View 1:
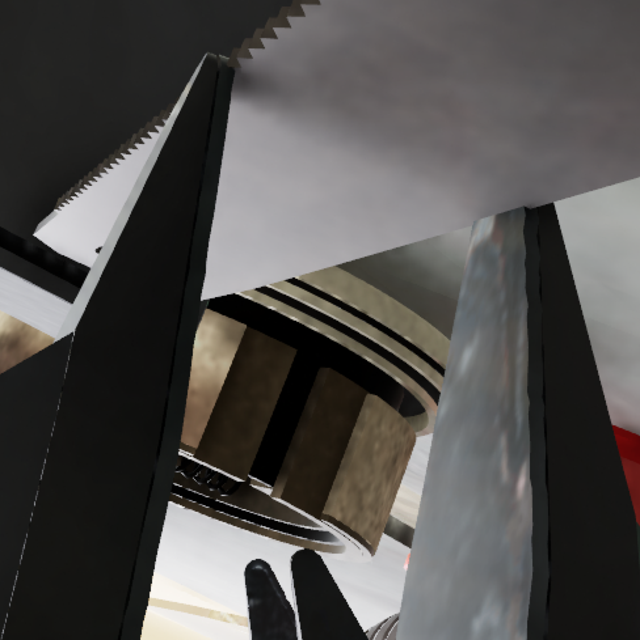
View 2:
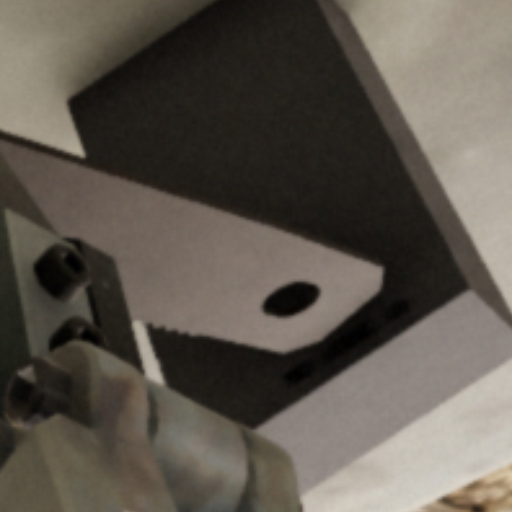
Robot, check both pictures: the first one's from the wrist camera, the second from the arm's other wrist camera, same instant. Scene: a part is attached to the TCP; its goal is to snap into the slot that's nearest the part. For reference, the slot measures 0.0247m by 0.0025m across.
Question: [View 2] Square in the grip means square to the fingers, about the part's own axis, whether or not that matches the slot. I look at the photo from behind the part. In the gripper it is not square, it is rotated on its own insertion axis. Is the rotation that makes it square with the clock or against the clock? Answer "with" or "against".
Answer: against
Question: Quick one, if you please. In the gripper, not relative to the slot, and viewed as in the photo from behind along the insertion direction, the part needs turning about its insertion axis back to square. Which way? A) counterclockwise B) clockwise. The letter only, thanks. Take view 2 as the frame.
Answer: A
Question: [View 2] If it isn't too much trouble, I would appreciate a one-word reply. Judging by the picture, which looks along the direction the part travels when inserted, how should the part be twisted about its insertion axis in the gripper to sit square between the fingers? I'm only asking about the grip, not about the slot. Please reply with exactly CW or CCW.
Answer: CCW
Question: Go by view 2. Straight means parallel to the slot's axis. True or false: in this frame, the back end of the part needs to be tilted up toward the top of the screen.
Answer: True
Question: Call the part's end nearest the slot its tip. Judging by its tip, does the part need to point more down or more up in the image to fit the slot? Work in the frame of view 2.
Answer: down
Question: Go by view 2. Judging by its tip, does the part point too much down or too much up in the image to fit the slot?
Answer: up
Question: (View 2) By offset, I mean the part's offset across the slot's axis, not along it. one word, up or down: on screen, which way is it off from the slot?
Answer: up
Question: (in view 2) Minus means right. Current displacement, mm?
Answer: -2.6 mm
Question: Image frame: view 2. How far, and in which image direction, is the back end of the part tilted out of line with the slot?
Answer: 10.3° to the left
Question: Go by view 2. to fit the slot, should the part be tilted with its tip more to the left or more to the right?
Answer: left
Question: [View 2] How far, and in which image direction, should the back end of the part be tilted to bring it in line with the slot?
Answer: 10.3° to the right
